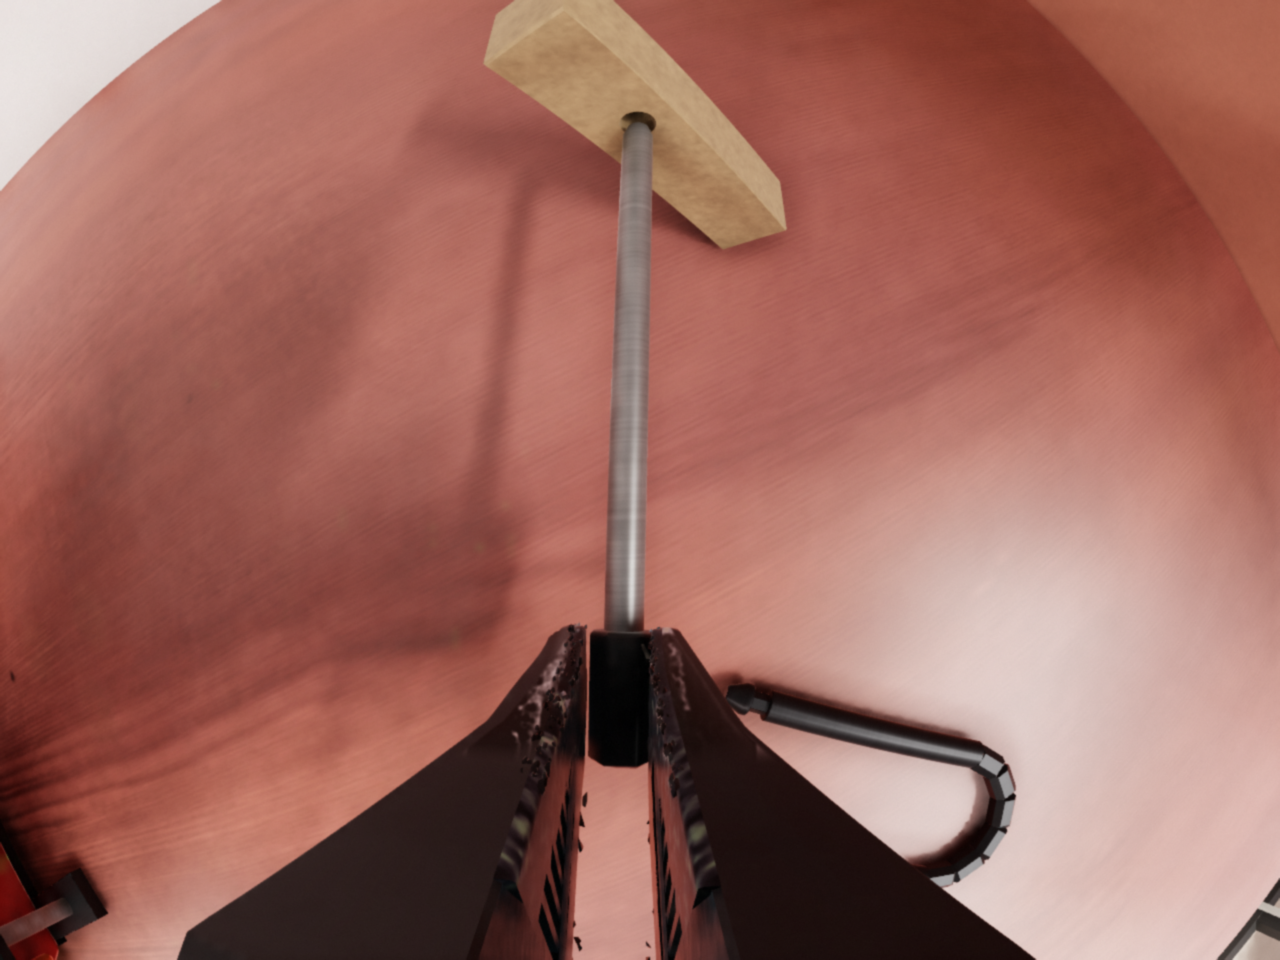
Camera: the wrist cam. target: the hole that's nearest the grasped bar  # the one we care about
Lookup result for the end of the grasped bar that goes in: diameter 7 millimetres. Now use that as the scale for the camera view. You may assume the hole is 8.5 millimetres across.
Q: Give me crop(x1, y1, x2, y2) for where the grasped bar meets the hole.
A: crop(590, 80, 720, 210)
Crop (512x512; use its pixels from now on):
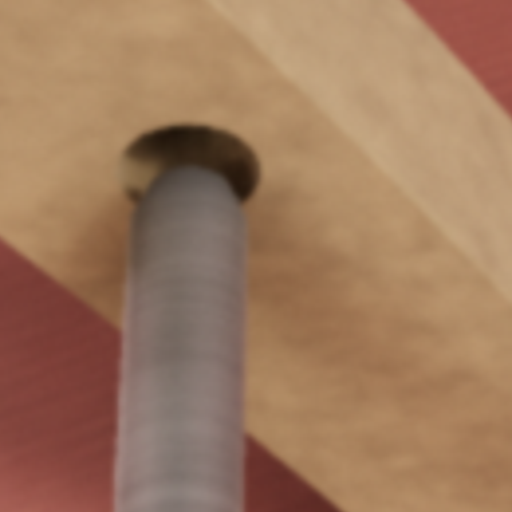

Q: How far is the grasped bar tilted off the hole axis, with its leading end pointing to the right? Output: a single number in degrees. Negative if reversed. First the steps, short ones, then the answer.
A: Leading end at (189, 192)
20 mm back along its center line: (181, 441)
If it were straight, that would be at (189, 444)
The difference has a component of 8.3 px to the left
At about 18.19 px/mm, that's 8.3 / 18.19 = 0.5 mm
Its back end leans asin(0.5 / 20) = 1° that way, so its leading end points to the right
=> +1

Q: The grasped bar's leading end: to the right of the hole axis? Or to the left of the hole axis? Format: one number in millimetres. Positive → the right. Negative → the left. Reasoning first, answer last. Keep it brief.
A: Leading end at (189, 192), hole at (188, 172)
Gap along the axis ≈ 0.1 mm
Pushed straight in, it lands at (189, 191)
Its miss has a component of 1.4 px to the right
Scale that way ≈ 16.94 px/mm
Offset = 1.4 / 16.94 = 0.1 mm
=> +0.1

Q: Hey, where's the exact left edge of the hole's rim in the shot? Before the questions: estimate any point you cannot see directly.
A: (115, 173)

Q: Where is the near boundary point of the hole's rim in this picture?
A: (188, 124)

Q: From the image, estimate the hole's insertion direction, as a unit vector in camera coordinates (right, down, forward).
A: [0.00, -0.99, 0.16]

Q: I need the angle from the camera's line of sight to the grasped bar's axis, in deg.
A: 45

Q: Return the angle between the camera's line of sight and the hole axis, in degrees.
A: 46

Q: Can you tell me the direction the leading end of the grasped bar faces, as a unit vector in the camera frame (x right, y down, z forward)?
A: [0.02, -0.98, 0.18]

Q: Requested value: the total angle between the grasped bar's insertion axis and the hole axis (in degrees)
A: 2
